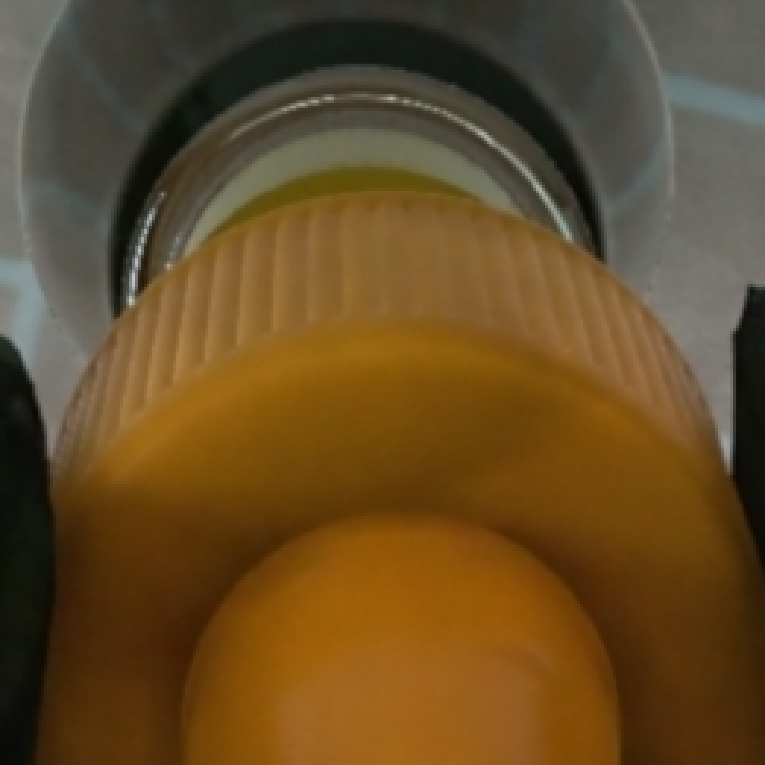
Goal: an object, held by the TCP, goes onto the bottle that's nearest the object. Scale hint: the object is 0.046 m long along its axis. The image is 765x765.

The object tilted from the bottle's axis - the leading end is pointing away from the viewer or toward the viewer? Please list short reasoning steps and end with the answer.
Leading end at (387, 525)
20 mm back along its center line: (405, 731)
If it were straight, that would be at (405, 701)
The difference has a component of 29.9 px away from the viewer
At about 26.57 px/mm, that's 29.9 / 26.57 = 1.1 mm
Its tail end leans asin(1.1 / 20) = 3° that way, so its leading end points toward the viewer
Answer: Toward

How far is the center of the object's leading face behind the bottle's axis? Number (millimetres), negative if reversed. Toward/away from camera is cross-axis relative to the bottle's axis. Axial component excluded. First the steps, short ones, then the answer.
Leading end at (387, 525), bottle at (366, 383)
Gap along the axis ≈ 32.6 mm
Pushed straight on, it lands at (368, 339)
Its miss has a component of 43.5 px toward the viewer
Scale that way ≈ 17.2 px/mm
Offset = 43.5 / 17.2 = 2.5 mm
Answer: -2.5
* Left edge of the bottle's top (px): (148, 405)
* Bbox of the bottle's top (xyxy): [150, 167, 583, 599]
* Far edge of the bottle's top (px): (387, 602)
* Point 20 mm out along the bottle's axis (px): (376, 493)
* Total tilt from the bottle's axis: 3°
